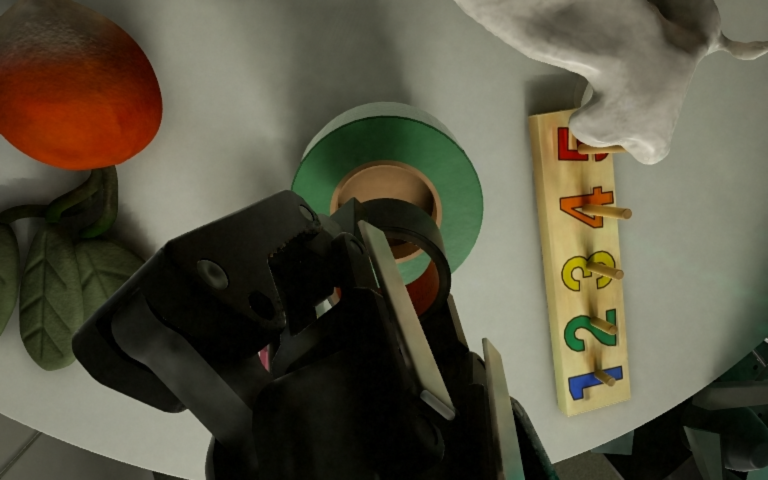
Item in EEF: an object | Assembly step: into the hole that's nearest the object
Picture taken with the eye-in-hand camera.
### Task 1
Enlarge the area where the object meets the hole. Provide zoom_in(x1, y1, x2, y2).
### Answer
zoom_in(250, 110, 480, 340)
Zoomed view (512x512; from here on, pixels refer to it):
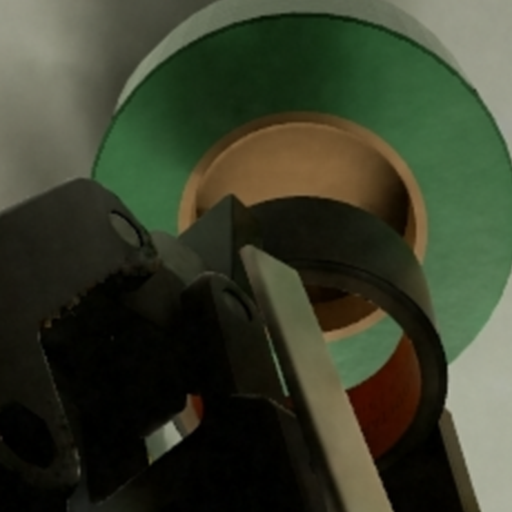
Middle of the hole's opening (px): (303, 233)
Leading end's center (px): (303, 311)
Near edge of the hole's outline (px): (299, 121)
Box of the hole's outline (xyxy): [190, 123, 415, 333]
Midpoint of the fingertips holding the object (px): (302, 333)
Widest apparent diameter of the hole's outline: 227 px
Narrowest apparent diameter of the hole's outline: 210 px
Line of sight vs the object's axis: 30 degrees
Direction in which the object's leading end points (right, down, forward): [-0.01, -0.48, 0.88]
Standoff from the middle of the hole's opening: 31.7 mm
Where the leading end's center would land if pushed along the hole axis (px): (301, 246)
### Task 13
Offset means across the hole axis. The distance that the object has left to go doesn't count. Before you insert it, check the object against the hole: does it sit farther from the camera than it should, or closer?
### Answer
Farther
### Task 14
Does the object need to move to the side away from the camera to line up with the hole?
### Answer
No
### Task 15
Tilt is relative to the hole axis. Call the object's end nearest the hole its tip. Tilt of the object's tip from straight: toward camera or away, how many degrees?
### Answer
Toward, 4°
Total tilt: 4 degrees
